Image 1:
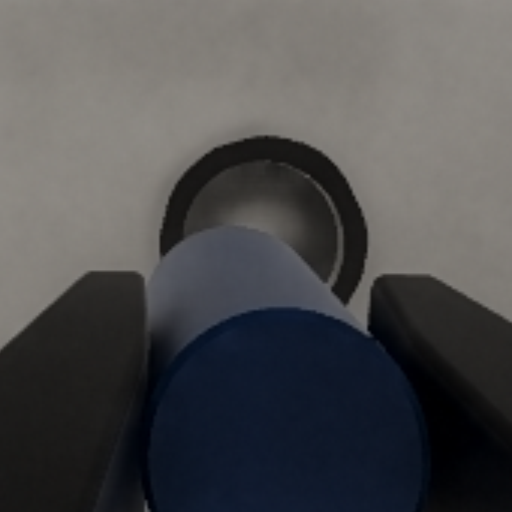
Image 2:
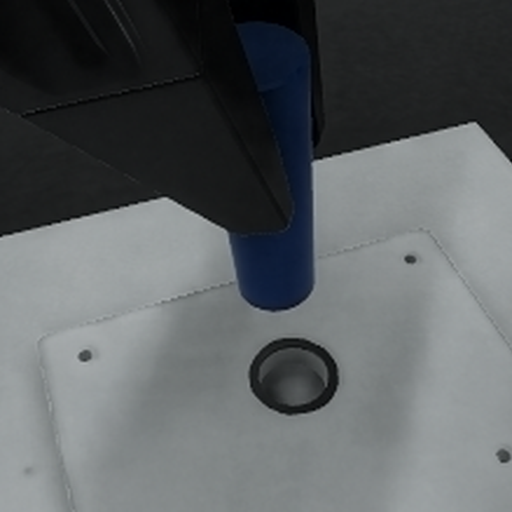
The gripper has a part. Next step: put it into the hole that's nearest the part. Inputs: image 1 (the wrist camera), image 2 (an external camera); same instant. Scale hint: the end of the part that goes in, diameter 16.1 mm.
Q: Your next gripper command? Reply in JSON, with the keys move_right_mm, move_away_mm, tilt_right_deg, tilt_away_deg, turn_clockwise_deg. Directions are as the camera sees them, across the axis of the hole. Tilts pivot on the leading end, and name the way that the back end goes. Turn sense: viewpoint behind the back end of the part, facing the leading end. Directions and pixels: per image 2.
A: {"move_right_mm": 4.2, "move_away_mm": -5.0, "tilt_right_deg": 4, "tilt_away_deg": 2, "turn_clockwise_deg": 0}
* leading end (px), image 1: (232, 319)
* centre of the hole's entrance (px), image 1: (263, 242)
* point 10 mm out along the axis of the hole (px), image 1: (266, 247)
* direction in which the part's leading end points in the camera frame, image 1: [-0.02, 0.11, 0.99]
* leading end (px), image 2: (276, 282)
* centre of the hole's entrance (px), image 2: (293, 374)
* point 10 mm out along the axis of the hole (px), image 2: (294, 351)
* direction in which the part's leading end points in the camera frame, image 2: [0.03, 0.51, 0.86]
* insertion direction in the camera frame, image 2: [-0.04, 0.54, 0.84]
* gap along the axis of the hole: 28 mm
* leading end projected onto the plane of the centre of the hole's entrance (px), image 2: (276, 357)
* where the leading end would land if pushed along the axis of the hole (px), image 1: (227, 294)
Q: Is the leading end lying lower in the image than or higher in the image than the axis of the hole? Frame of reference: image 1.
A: lower
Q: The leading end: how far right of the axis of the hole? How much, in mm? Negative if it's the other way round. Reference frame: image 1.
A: -4
